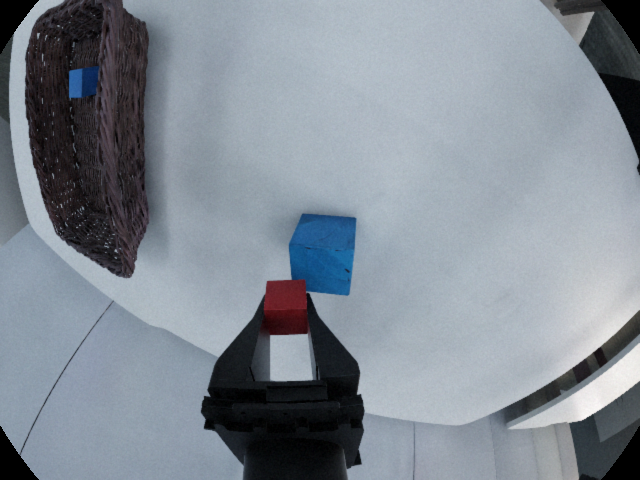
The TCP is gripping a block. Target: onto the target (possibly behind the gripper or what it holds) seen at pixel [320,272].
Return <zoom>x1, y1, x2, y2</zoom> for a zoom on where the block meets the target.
<zoom>200, 170, 380, 350</zoom>
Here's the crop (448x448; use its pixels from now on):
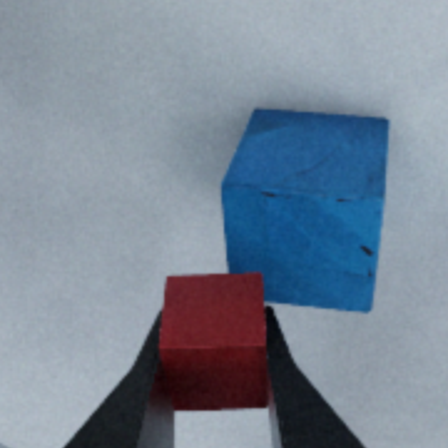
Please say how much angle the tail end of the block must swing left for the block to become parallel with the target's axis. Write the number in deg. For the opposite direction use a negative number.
13
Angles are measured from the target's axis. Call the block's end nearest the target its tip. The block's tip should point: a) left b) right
b
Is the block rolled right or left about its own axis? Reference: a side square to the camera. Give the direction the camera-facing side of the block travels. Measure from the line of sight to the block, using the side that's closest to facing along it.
Left
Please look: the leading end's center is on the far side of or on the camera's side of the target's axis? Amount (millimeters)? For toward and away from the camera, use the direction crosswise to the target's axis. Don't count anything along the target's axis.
Far side, 13.4 mm
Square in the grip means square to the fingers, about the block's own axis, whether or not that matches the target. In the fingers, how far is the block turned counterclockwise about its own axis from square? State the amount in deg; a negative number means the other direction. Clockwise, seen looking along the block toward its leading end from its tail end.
0
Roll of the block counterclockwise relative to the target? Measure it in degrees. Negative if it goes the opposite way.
0
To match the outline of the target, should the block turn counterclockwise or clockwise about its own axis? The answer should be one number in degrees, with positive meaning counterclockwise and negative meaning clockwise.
0
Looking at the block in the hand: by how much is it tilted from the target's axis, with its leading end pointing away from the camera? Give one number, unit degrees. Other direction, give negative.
4
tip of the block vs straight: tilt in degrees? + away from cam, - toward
+4°
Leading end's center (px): [217, 307]
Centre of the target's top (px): [300, 254]
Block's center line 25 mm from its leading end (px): [217, 371]
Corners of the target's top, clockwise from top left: [218, 183], [385, 199], [372, 315], [229, 299]
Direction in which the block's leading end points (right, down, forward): [-0.09, -0.56, 0.82]
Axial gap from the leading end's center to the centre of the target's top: 19.5 mm
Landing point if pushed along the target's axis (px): [232, 265]
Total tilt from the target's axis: 14°
